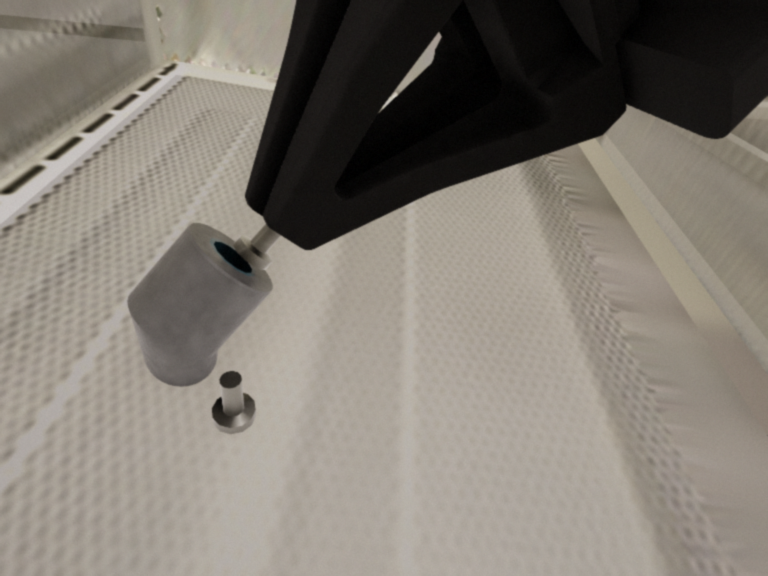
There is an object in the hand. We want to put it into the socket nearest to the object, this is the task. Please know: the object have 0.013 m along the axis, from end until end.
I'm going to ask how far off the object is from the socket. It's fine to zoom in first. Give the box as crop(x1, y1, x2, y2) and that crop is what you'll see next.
crop(190, 220, 290, 320)
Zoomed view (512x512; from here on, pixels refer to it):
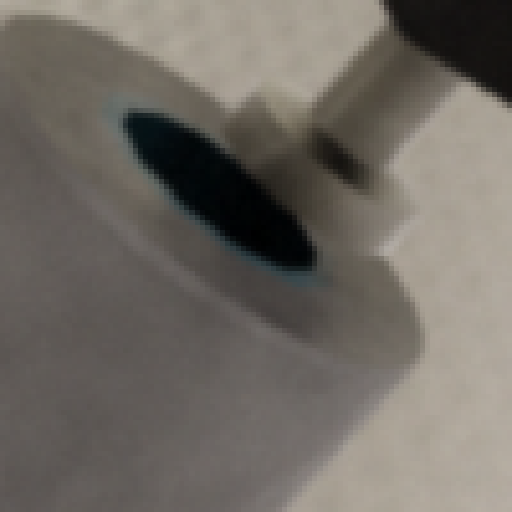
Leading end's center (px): (305, 187)
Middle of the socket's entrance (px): (222, 190)
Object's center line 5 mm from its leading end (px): (377, 105)
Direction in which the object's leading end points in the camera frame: [-0.68, 0.72, 0.14]
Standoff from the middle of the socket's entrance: 2.2 mm
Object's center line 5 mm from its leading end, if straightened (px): (378, 105)
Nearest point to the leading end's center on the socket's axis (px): (255, 154)
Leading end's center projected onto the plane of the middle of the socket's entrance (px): (273, 223)
